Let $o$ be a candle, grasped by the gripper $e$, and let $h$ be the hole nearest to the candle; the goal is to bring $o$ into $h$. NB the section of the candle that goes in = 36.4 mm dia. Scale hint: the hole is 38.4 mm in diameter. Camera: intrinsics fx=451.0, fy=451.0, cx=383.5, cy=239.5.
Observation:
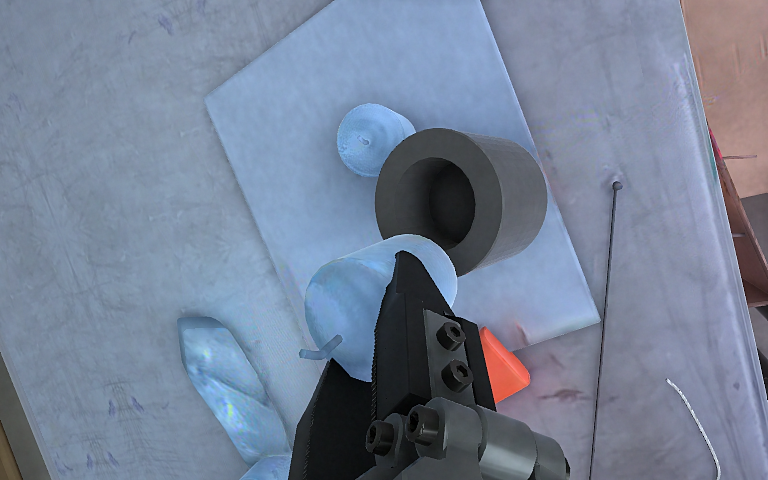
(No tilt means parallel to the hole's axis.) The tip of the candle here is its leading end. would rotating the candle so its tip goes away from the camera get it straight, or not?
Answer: no
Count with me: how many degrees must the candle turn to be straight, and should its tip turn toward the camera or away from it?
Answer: 7 degrees, toward the camera.
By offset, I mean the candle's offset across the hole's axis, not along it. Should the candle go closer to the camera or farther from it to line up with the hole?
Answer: Farther
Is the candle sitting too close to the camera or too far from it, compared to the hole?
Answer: Too close
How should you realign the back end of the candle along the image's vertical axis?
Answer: Tilt it up
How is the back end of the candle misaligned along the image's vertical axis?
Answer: Tilted down
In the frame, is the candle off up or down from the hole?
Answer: down
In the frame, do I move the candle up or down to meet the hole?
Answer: up
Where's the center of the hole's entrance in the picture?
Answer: [432, 205]
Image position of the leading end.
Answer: [415, 277]
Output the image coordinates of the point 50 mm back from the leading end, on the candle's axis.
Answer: [336, 337]
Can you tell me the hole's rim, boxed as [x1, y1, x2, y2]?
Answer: [394, 157, 475, 252]
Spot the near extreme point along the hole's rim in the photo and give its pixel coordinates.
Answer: [474, 194]
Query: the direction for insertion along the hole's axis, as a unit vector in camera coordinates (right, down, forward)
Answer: [0.62, -0.11, 0.78]
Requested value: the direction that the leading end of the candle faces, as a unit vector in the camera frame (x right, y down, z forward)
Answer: [0.48, -0.25, 0.84]
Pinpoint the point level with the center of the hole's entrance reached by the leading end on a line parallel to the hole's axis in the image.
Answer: [448, 267]
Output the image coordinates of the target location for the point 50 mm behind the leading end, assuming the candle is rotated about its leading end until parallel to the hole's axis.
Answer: [312, 309]
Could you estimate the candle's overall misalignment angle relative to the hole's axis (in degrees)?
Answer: 12°
